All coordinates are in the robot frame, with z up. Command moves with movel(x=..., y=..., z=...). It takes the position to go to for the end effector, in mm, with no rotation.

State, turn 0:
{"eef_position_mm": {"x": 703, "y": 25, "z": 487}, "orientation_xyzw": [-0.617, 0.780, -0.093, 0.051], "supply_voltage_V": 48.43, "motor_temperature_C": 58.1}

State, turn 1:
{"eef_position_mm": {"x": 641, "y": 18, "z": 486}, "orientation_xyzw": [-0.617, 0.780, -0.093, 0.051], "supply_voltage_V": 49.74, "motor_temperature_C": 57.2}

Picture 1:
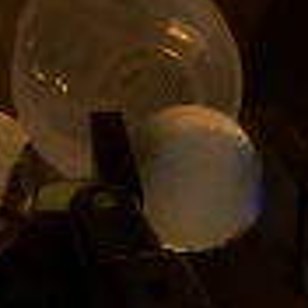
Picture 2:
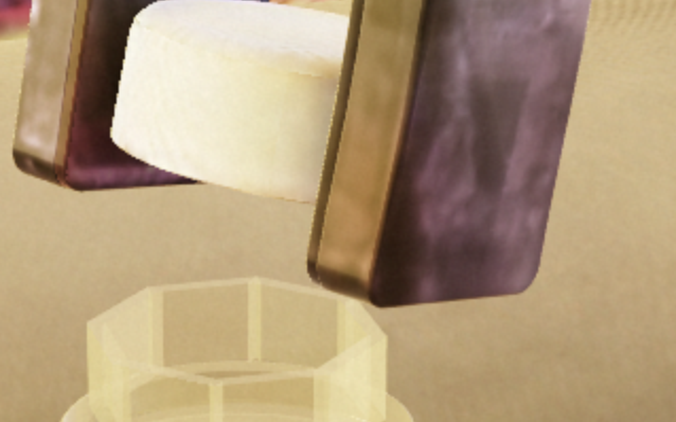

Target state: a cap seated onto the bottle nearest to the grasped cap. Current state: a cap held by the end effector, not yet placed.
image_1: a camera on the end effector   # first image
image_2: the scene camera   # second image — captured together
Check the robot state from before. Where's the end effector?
{"x": 641, "y": 18, "z": 486}
